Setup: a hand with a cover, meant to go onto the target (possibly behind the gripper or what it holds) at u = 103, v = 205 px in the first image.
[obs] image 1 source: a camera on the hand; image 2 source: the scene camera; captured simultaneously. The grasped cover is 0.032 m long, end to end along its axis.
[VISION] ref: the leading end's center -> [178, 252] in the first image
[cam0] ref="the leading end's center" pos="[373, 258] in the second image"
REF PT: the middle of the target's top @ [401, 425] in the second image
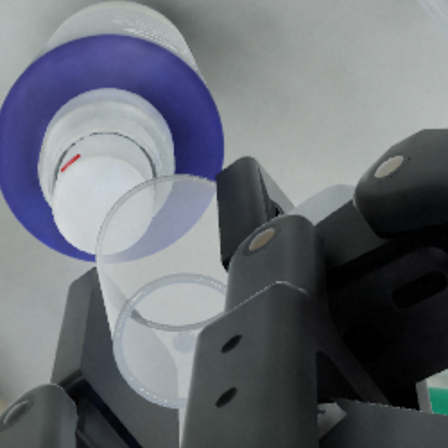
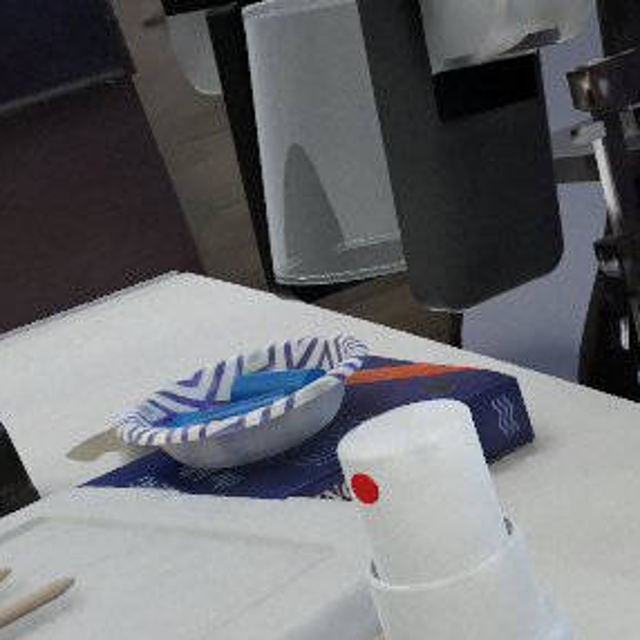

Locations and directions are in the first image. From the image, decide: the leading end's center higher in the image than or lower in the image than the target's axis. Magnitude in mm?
lower, 3.3 mm
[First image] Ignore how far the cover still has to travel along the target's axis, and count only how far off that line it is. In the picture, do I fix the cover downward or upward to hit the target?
Fix it upward in the picture.
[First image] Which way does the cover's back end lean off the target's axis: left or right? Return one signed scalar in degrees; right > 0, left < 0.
0
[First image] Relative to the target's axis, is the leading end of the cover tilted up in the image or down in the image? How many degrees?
up, 6°
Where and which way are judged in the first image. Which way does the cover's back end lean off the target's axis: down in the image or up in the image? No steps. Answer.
down
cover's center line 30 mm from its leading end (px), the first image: [184, 338]
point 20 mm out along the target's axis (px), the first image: [99, 235]
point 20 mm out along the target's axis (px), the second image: [350, 272]
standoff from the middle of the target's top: 18.7 mm
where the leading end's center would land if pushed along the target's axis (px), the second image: [416, 392]
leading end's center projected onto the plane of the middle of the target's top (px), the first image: [174, 223]
